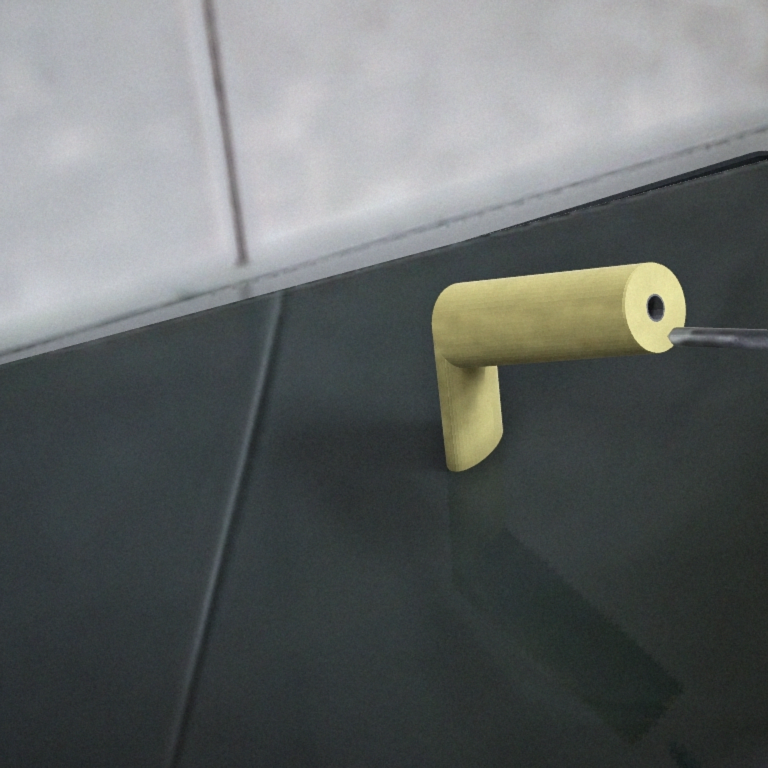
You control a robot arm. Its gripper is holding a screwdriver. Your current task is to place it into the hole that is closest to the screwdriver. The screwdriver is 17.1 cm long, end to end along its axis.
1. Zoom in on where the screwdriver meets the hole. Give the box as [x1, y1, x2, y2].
[548, 210, 768, 430]
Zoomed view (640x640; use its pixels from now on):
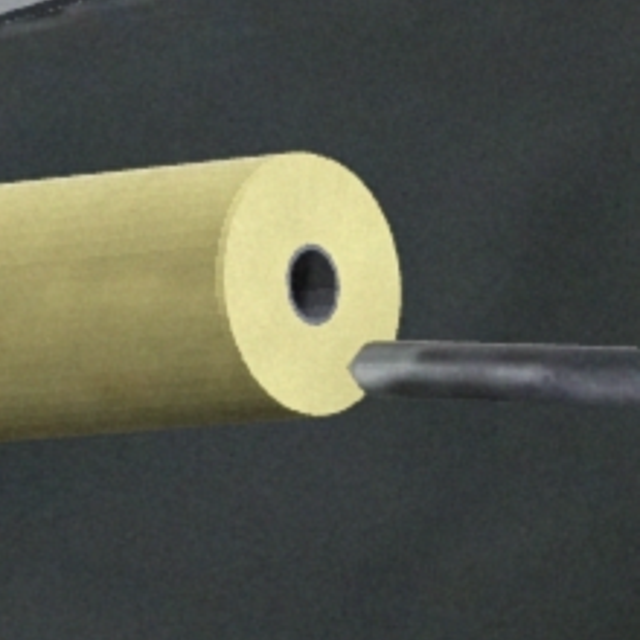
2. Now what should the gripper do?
Tilt the screwdriver's back end 4° toward the top of the picture and 9° to the far side, pivoting on its leading end. Shift the screwdriver 6 mm toward the top of the picture and 3 mm to the far side. Then guide it straight in.
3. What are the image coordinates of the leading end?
(346, 368)
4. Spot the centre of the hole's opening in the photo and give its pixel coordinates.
(313, 284)
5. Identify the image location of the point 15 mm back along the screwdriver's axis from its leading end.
(494, 370)
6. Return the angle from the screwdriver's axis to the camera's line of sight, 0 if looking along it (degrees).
40
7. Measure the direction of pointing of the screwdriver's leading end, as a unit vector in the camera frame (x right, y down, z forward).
[-0.56, -0.02, 0.83]
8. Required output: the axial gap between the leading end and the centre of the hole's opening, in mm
5
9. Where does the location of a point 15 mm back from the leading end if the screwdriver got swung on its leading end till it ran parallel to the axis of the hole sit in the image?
(518, 354)
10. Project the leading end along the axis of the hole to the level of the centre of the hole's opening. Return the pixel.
(290, 372)
